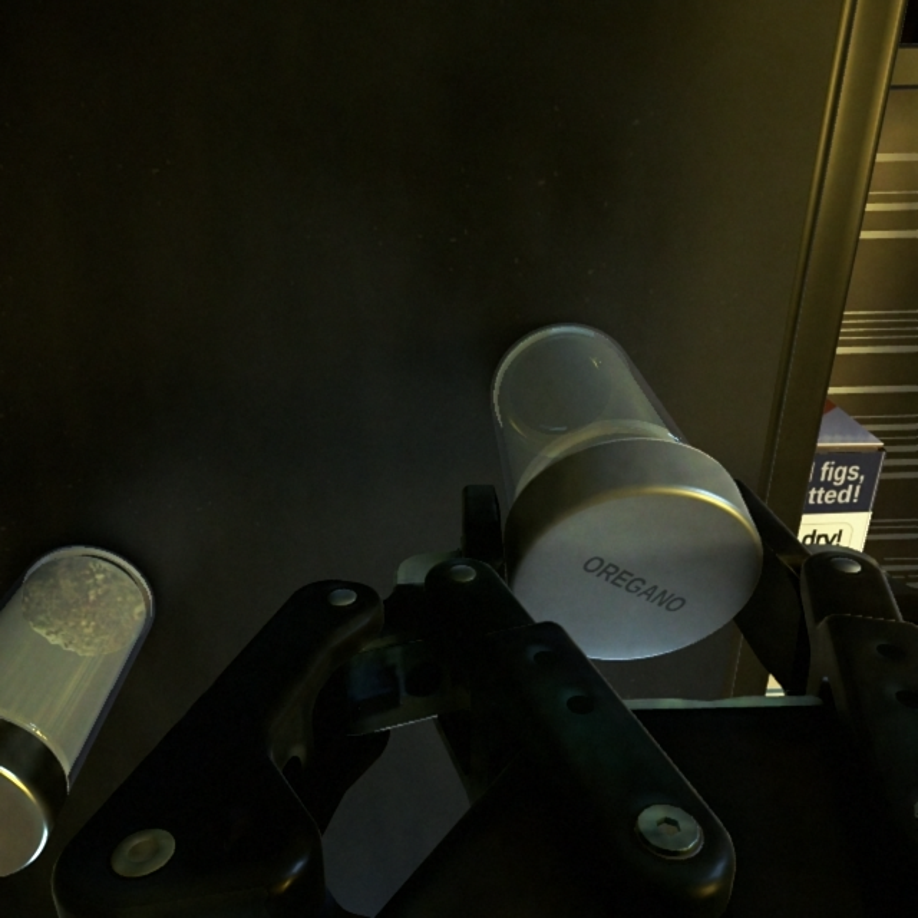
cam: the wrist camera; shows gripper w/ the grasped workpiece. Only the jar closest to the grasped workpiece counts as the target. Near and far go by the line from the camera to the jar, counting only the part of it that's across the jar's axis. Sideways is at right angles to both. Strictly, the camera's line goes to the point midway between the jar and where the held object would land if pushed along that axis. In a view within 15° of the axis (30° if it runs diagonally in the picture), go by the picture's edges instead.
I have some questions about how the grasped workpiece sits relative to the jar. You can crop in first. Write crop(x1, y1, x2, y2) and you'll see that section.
crop(280, 260, 830, 810)
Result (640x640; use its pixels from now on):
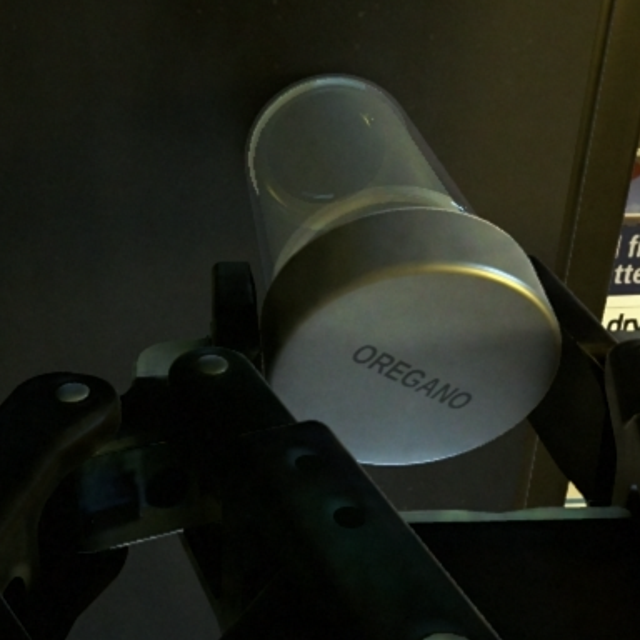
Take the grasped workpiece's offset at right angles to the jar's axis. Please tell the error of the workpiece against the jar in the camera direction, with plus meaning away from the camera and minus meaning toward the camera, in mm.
-10 mm
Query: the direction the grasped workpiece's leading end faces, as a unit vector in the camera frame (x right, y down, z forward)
[-0.02, -0.63, 0.78]
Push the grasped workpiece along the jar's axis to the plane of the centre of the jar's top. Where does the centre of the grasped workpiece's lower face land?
[372, 255]
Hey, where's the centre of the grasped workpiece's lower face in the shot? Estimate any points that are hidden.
[396, 314]
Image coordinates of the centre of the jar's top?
[387, 297]
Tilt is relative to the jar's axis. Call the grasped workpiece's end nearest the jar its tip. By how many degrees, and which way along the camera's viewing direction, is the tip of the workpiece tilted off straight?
11° toward the camera
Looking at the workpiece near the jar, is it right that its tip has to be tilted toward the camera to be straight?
No
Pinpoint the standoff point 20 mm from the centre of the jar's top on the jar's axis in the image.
[413, 357]
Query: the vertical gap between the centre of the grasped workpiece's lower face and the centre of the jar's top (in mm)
20 mm
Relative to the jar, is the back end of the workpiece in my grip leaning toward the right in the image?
No
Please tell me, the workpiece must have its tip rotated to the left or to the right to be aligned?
To the left.
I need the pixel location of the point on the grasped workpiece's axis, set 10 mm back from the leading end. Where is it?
[408, 359]
